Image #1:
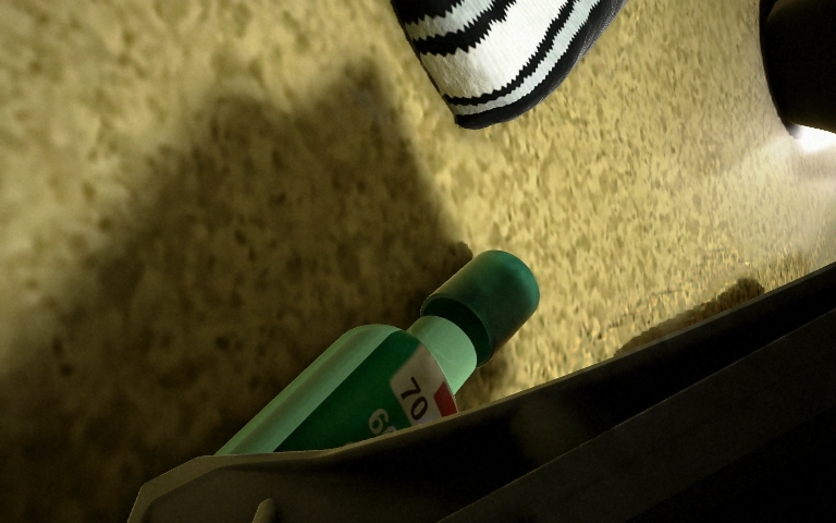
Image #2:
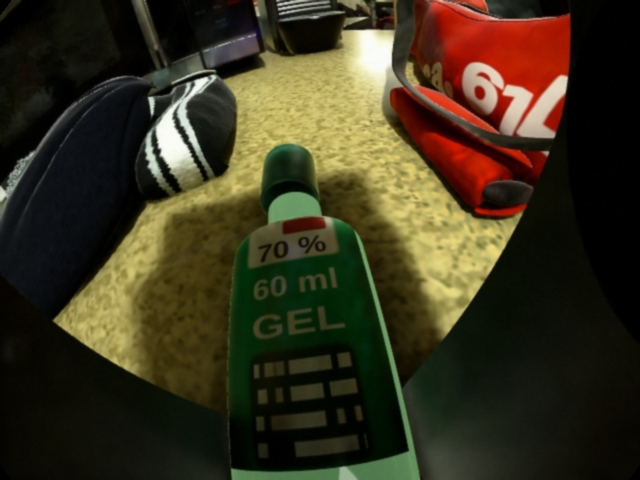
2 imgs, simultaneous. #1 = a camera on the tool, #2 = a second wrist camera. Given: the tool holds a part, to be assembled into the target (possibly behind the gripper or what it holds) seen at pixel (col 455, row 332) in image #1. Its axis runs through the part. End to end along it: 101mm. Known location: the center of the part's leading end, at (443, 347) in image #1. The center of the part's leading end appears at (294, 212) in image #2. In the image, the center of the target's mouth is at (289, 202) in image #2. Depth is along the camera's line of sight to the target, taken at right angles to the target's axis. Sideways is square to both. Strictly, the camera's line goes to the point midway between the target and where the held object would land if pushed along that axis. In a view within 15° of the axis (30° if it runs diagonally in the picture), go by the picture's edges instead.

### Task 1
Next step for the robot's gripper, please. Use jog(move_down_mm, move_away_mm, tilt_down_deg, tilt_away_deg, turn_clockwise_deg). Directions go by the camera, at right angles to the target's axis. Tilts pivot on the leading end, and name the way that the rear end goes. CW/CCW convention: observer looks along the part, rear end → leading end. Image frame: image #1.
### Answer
jog(-0.7, -1.9, -3, 1, 0)
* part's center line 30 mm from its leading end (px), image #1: (374, 424)
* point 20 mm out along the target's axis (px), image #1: (408, 376)
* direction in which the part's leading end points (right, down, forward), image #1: [0.53, -0.49, 0.69]
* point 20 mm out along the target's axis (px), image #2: (290, 244)
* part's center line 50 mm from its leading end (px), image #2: (307, 348)
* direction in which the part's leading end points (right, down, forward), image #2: [-0.12, -0.73, 0.67]
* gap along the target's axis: 4.8 mm
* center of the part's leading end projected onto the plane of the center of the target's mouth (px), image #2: (294, 203)
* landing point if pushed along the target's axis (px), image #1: (453, 337)
